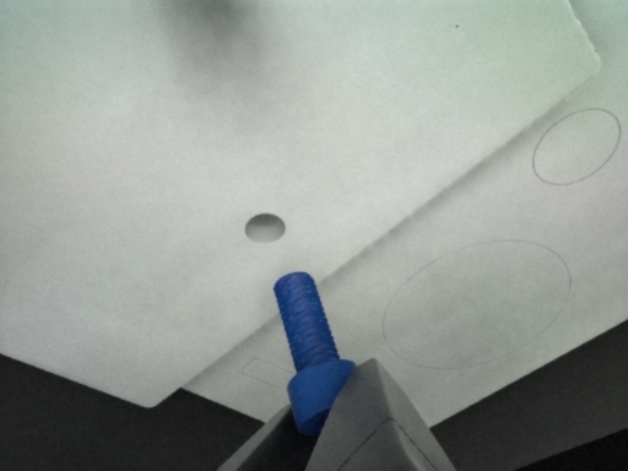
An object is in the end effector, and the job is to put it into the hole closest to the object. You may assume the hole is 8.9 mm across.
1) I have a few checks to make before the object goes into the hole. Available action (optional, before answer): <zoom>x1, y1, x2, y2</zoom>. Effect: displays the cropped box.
<zoom>130, 171, 430, 471</zoom>
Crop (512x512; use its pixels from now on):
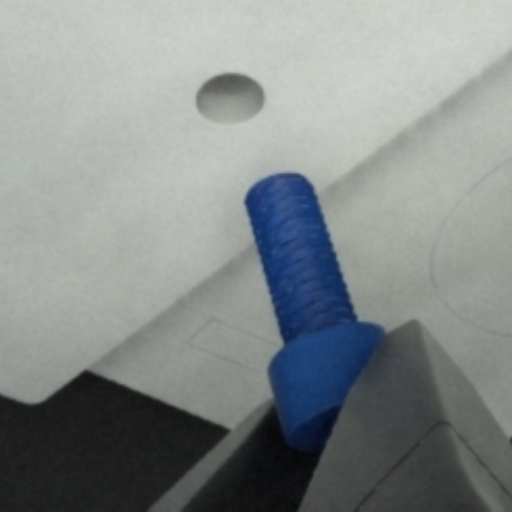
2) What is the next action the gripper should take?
Swing the object's tail end 8° to the left and 10° toward the viewer, pivoting on its leading end. Shift the object 4.6 mm to the left and 2.2 mm away from the viewer. Then push it straight in.
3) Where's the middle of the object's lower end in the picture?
(278, 193)
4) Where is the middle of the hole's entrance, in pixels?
(230, 101)
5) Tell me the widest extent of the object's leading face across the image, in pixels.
70 px
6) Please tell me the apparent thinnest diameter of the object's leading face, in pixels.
38 px
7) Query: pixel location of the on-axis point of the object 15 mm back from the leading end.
(314, 306)
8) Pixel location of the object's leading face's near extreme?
(277, 172)
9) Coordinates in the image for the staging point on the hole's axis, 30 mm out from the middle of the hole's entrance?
(246, 276)
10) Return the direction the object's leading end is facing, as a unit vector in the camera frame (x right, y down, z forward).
[-0.28, -0.74, 0.61]
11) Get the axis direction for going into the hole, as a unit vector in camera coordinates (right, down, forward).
[-0.13, -0.65, 0.75]
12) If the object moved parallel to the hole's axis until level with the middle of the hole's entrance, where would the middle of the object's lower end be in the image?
(263, 84)
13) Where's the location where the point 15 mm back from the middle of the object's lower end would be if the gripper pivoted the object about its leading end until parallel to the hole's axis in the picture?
(293, 297)
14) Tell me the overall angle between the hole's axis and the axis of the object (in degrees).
13°
